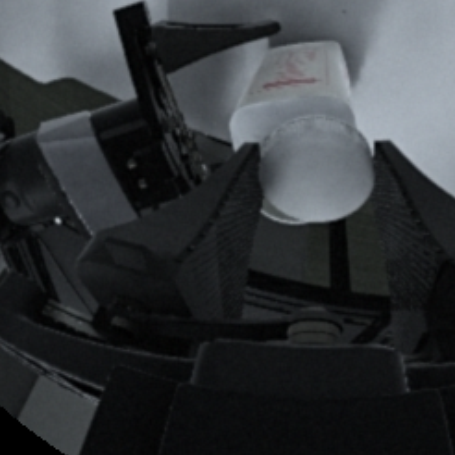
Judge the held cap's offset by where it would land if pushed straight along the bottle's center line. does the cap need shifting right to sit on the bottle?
no
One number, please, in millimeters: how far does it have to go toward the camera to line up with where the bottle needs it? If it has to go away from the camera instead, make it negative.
-17.6 mm
